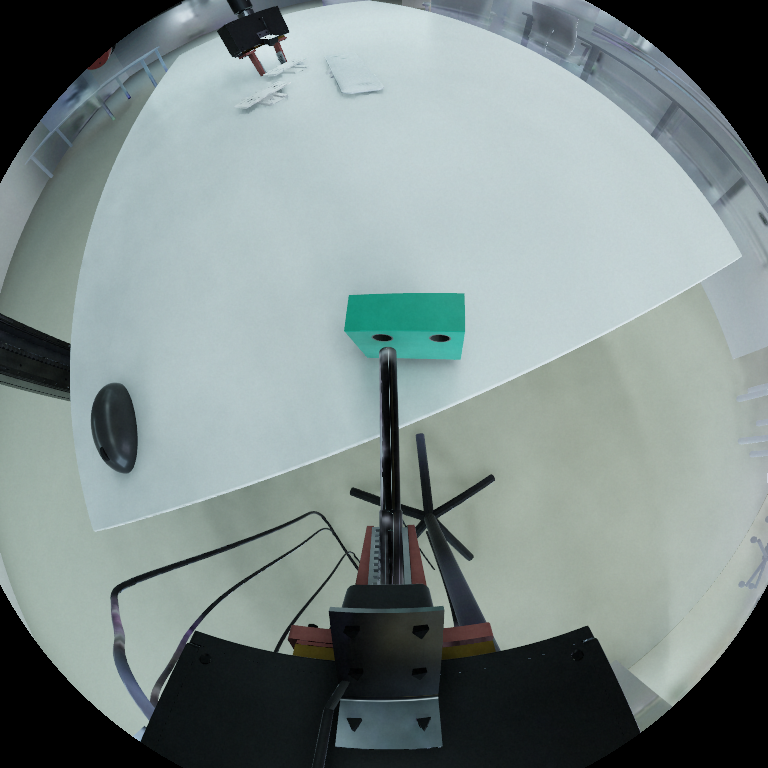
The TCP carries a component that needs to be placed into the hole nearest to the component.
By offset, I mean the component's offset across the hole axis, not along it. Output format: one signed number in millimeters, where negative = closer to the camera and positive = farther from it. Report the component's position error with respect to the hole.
3.4

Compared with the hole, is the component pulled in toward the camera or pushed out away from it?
Pushed out

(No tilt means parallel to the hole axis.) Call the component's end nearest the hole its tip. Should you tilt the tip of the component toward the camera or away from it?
toward

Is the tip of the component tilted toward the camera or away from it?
away
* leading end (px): [387, 349]
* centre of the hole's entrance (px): [382, 337]
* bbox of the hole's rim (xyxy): [373, 334, 391, 341]
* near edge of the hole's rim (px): [382, 334]
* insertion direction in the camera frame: [0.08, -0.98, 0.19]
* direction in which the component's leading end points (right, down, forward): [-0.01, -0.94, 0.35]
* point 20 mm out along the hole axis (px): [379, 368]
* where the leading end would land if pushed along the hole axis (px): [388, 340]
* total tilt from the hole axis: 10.6°
